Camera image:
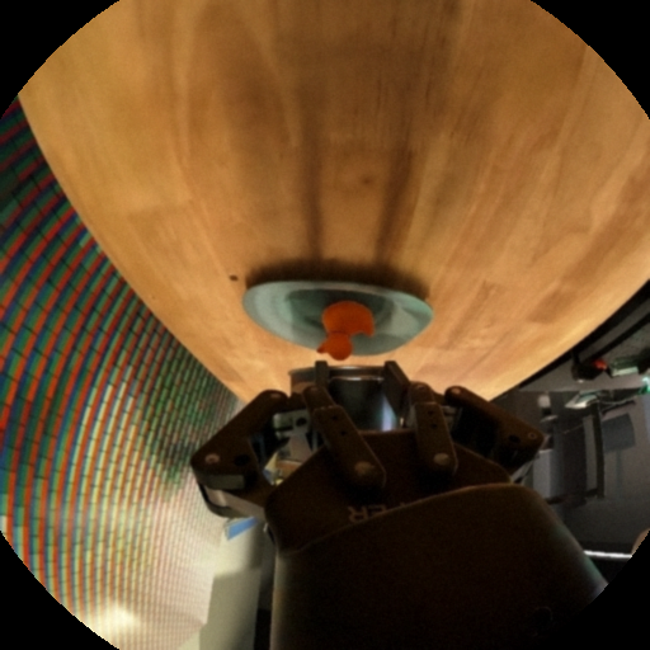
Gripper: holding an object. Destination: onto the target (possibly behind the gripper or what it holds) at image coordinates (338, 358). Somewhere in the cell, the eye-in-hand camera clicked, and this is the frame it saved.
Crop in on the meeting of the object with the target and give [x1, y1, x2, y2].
[250, 300, 400, 450]
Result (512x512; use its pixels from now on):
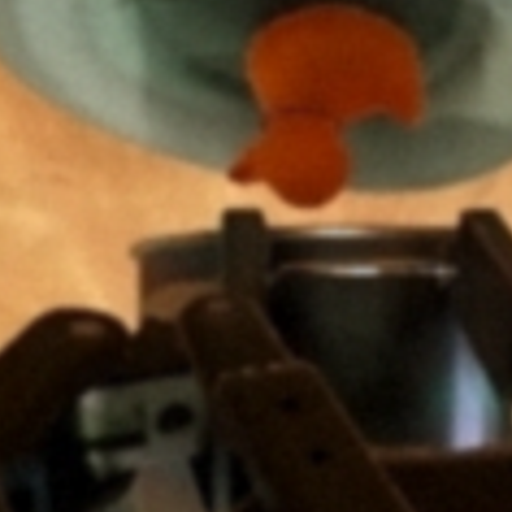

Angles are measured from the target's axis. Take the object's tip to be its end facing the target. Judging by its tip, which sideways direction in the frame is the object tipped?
Left

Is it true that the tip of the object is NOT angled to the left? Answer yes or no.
no

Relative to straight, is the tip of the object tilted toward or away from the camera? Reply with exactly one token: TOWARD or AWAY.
TOWARD

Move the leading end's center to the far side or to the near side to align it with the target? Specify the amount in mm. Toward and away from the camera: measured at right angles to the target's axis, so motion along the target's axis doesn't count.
Hard to tell from this view: probably between 2 mm to the near side and 10 mm to the far side. A closer look or another angle would help.
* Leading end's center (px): [325, 249]
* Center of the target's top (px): [302, 201]
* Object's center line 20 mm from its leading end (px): [326, 331]
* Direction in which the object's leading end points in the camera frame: [0.00, -0.96, 0.29]
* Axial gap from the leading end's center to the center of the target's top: 13 mm
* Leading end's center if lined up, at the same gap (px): [297, 250]
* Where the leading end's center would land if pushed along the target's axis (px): [329, 200]
